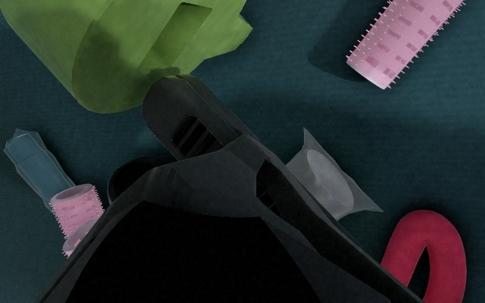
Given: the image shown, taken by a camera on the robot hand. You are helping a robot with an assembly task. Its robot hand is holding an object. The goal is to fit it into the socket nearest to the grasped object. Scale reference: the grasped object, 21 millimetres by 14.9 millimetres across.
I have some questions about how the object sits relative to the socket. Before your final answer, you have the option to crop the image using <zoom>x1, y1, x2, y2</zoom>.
<zoom>0, 0, 290, 290</zoom>
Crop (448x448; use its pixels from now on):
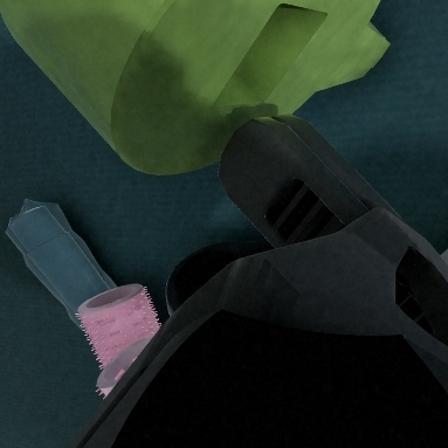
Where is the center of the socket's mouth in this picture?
[271, 59]
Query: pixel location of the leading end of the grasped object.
[248, 137]
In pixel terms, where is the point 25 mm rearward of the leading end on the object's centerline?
[322, 216]
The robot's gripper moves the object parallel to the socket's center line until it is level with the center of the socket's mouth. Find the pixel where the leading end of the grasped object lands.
[227, 114]
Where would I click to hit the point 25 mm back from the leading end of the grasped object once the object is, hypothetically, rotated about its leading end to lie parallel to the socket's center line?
[322, 218]
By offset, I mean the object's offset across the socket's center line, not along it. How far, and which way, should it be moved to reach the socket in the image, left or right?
15.4 mm right
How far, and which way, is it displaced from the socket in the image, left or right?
15.4 mm left
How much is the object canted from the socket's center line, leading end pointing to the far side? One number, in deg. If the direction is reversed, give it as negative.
+4.5
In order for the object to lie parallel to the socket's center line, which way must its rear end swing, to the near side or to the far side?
far side
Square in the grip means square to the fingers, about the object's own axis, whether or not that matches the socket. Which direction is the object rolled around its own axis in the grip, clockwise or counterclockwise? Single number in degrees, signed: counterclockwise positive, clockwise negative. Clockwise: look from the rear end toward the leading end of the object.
+7.7
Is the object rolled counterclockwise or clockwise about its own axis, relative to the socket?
counterclockwise
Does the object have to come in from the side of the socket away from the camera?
Yes
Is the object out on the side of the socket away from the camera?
Yes
